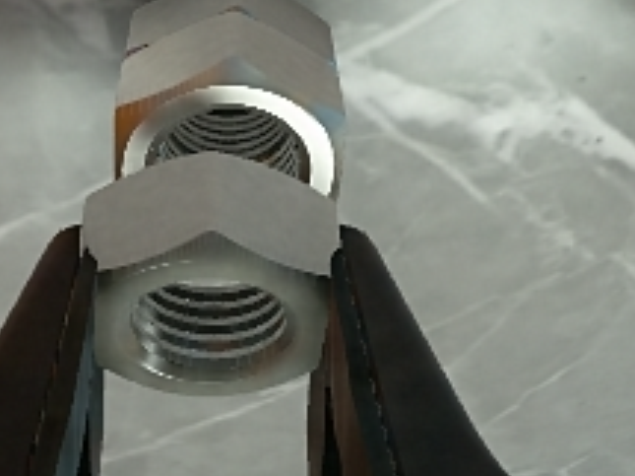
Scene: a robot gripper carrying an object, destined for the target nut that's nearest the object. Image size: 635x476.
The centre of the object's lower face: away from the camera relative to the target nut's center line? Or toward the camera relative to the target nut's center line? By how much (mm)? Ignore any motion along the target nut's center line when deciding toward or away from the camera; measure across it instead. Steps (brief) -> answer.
Leading end at [209, 235], target nut at [227, 176]
Gap along the axis ≈ 6.6 mm
Pushed straight on, it lands at [210, 195]
Its miss has a component of 19.1 px away from the camera
Scale that way ≈ 7.77 px/mm
Offset = 19.1 / 7.77 = 2.5 mm
So: 2.5 mm away

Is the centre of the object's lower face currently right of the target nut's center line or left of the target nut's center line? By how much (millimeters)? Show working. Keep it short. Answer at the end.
Leading end at [209, 235], target nut at [227, 176]
Gap along the axis ≈ 6.6 mm
Pushed straight on, it lands at [210, 195]
Its miss has a component of 16.9 px left
Scale that way ≈ 9.81 px/mm
Offset = 16.9 / 9.81 = 1.7 mm
So: 1.7 mm left

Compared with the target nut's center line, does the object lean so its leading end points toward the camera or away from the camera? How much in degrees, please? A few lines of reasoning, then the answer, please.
If it were straight, the object would be seen about 39° from end-on
It's seen about 50° from end-on
Its back end leans 50 - 39 = 11° away from the camera, so its leading end points toward the camera
So: 11° toward

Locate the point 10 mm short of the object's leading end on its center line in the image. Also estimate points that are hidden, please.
[208, 317]
